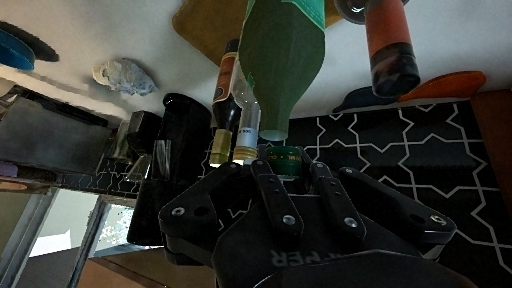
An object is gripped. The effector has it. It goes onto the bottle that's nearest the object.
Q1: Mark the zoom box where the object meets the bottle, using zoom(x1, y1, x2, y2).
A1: zoom(220, 100, 320, 200)
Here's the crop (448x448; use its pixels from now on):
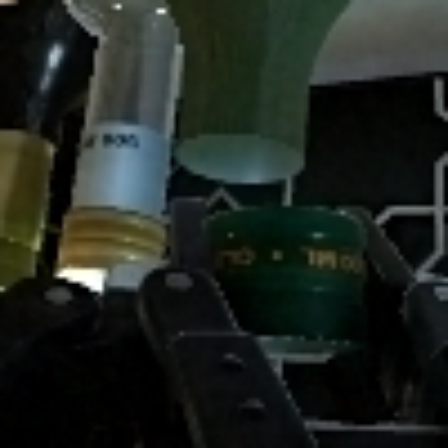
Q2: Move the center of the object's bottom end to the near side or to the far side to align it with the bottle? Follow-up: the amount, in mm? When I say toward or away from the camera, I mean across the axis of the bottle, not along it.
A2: Unclear from this view: probably between 6.0 mm to the near side and 4.0 mm to the far side. A closer look or another angle would help.
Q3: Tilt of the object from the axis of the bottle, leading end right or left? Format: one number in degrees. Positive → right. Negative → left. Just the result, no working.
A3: -4
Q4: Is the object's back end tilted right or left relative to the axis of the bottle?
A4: Right
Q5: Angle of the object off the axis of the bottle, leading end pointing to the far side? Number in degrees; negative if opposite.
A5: -4
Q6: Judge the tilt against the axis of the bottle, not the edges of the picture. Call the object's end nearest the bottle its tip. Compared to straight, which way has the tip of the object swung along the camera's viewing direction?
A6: Toward the camera
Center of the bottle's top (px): (239, 160)
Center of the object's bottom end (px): (281, 224)
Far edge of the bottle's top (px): (239, 183)
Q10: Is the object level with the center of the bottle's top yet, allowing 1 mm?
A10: No
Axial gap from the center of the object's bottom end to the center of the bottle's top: 12.0 mm
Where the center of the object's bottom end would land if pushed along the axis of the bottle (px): (285, 166)
